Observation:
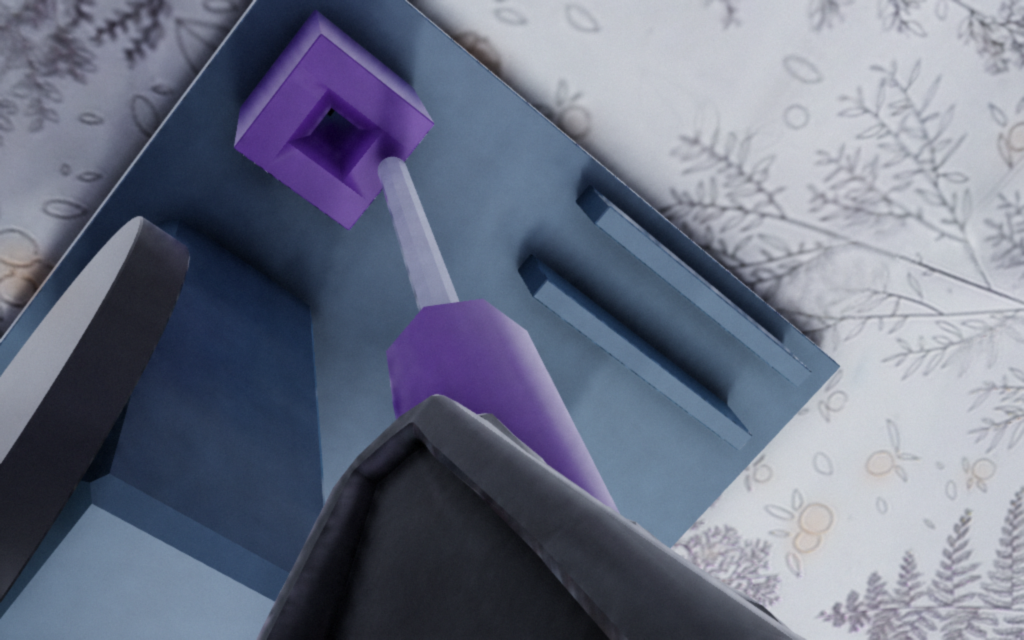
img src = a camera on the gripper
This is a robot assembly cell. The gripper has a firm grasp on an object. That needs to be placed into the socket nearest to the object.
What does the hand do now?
Shift the object 9.6 mm to the left and 5.7 mm toward the top of the picture. Then slide it straight in.
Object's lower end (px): (391, 167)
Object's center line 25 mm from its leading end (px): (405, 208)
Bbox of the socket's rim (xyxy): [291, 92, 379, 177]
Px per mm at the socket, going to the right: 5.5
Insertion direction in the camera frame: [-0.19, -0.38, 0.90]
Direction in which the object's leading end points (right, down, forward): [-0.19, -0.39, 0.90]

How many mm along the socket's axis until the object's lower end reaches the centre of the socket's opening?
Can't tell exactly when looking along the axis: roughly 0 to 12 mm. A side view would settle it.
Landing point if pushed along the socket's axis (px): (389, 163)
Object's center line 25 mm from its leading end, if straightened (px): (405, 206)
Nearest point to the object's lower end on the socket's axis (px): (336, 139)
